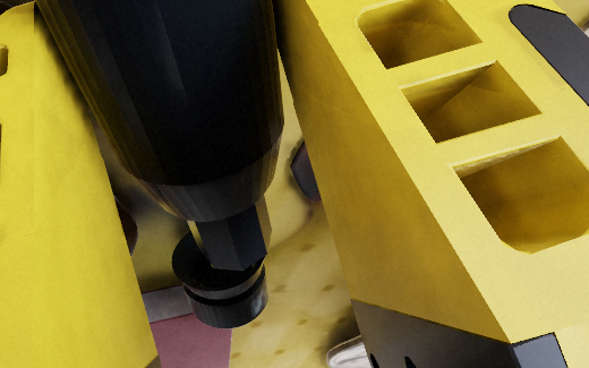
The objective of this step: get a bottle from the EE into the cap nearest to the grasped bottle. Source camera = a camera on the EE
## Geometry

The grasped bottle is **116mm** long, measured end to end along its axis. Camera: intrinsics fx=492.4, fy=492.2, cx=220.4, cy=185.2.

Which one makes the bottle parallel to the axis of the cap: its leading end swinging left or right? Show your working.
Leading end at [235, 240]
50 mm back along its center line: [185, 75]
If it were straight, that would be at [205, 70]
The difference has a component of 20.1 px left
At about 5.6 px/mm, that's 20.1 / 5.6 = 3.6 mm
Its back end leans asin(3.6 / 50) = 4° that way, so its leading end points right
Answer: Left
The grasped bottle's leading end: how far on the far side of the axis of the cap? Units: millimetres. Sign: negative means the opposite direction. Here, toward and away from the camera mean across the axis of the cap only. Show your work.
Leading end at [235, 240], cap at [219, 253]
Gap along the axis ≈ 10.1 mm
Pushed straight in, it lands at [239, 263]
Its miss has a component of 13.6 px toward the camera
Scale that way ≈ 3.04 px/mm
Offset = 13.6 / 3.04 = 4.5 mm
Answer: -4.5
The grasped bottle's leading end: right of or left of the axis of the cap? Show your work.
Leading end at [235, 240], cap at [219, 253]
Gap along the axis ≈ 10.1 mm
Pushed straight in, it lands at [239, 263]
Its miss has a component of 18.0 px right
Scale that way ≈ 3.71 px/mm
Offset = 18.0 / 3.71 = 4.9 mm
Answer: Right
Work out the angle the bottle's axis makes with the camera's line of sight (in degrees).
38 degrees
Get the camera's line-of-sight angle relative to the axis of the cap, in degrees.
37 degrees
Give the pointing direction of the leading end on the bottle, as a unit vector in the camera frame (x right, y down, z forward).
[0.20, 0.67, 0.72]
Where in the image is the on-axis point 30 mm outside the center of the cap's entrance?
[202, 176]
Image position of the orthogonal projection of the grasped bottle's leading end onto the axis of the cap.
[214, 230]
